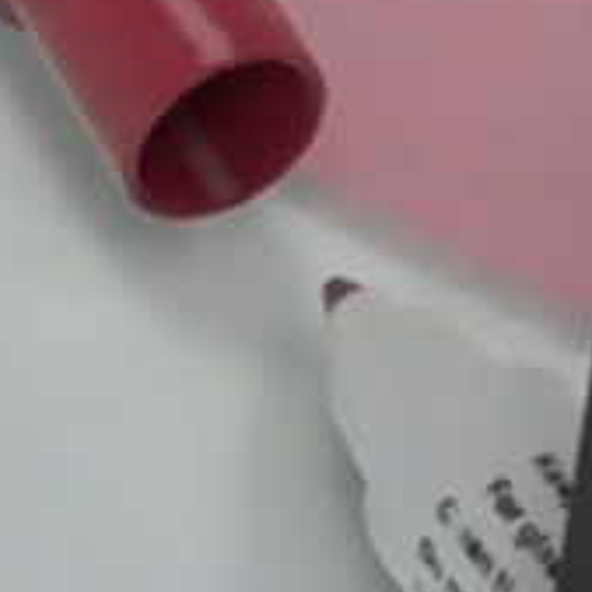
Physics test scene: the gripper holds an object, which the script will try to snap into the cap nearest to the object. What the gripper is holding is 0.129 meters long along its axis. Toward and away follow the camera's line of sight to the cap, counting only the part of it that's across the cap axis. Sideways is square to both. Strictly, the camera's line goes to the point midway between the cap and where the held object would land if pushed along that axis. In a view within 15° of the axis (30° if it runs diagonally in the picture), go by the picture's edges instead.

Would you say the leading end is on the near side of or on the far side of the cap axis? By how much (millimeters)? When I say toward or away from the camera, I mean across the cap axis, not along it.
Far side, 10 mm

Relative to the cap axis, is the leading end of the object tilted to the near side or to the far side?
Far side

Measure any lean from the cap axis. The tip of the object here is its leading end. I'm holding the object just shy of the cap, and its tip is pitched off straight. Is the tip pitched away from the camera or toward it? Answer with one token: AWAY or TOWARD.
AWAY
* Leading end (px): (329, 281)
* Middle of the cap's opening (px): (228, 138)
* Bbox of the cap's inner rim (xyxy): [137, 61, 318, 211]
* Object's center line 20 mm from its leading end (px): (450, 433)
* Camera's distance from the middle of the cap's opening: 23.7 cm

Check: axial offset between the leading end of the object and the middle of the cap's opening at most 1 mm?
No
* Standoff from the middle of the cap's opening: 8 mm
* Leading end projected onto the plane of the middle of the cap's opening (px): (276, 204)
